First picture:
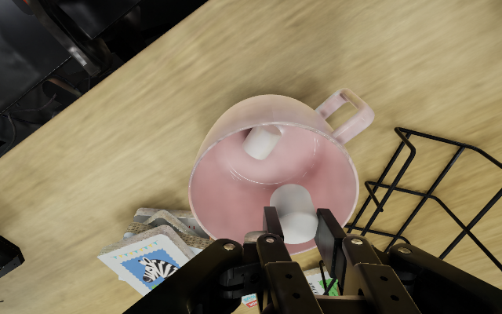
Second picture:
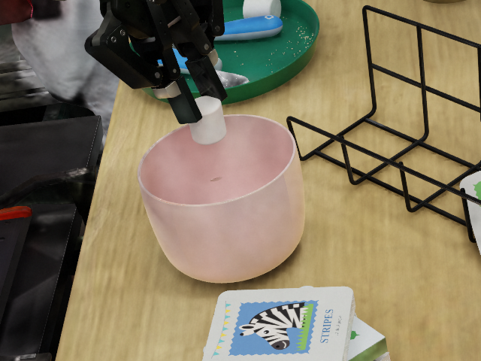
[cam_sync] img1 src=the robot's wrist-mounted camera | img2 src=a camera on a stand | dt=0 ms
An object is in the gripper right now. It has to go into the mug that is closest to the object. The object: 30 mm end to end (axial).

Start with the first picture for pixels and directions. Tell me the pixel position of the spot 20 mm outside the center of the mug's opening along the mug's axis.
[273, 215]

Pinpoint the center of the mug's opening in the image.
[272, 197]

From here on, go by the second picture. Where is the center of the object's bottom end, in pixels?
[209, 137]

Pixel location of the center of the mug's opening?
[217, 162]

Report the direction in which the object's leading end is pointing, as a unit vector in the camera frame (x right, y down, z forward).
[0.16, 0.83, 0.53]

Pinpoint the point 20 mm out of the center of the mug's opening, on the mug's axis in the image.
[212, 141]

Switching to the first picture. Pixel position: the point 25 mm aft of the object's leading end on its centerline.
[295, 224]

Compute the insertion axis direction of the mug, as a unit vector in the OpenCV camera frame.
[0.01, -0.51, 0.86]

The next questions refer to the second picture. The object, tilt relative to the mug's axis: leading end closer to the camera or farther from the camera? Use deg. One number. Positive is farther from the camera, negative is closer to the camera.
-1

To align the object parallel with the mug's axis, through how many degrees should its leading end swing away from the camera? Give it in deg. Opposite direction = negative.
1

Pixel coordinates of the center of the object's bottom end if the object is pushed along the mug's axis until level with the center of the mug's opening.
[213, 152]

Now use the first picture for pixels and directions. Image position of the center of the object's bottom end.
[289, 198]

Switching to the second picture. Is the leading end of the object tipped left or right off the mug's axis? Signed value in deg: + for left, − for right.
2

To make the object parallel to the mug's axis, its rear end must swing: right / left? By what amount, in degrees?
left, 2°

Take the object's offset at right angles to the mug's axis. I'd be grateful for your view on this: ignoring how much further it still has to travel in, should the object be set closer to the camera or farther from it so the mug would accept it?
closer

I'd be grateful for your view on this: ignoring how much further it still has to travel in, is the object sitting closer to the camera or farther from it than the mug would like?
farther

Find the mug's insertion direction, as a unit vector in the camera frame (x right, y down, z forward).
[0.19, 0.82, 0.55]

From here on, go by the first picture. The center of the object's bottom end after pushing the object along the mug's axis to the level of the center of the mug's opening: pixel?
[287, 185]

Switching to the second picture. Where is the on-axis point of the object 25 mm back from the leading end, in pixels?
[204, 109]

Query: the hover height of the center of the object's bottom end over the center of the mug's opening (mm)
14.8 mm
